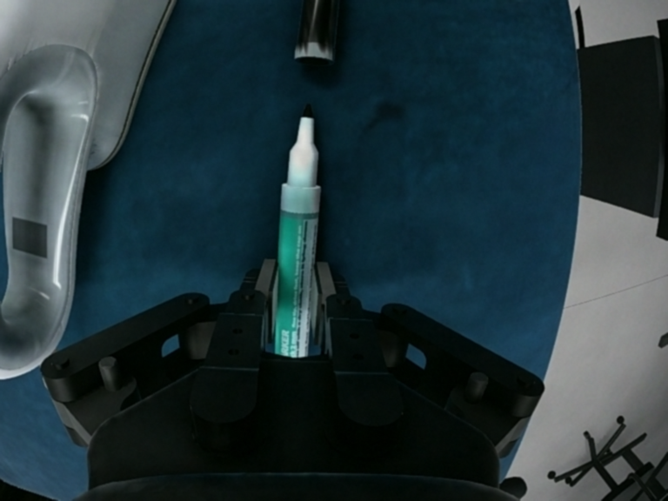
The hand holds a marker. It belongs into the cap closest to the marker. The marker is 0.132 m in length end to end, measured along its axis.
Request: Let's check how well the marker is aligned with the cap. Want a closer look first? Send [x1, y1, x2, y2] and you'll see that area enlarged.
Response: [240, 20, 390, 170]
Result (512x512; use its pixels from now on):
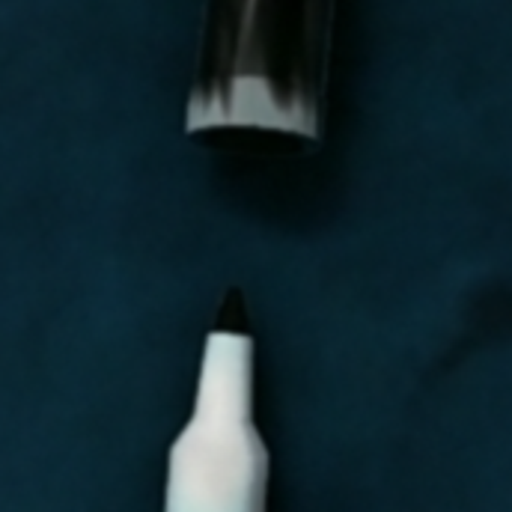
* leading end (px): (234, 287)
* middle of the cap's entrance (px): (253, 142)
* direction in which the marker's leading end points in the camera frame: [0.09, -0.95, -0.29]
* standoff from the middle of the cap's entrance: 17.7 mm
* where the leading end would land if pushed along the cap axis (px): (249, 146)
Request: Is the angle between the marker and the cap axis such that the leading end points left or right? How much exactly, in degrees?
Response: 0°
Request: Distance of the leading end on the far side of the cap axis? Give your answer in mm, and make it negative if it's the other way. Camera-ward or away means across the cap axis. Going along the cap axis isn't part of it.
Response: 2.3
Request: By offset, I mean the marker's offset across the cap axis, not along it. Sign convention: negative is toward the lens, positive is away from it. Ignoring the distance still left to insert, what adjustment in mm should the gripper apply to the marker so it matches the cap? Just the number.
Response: -2.3
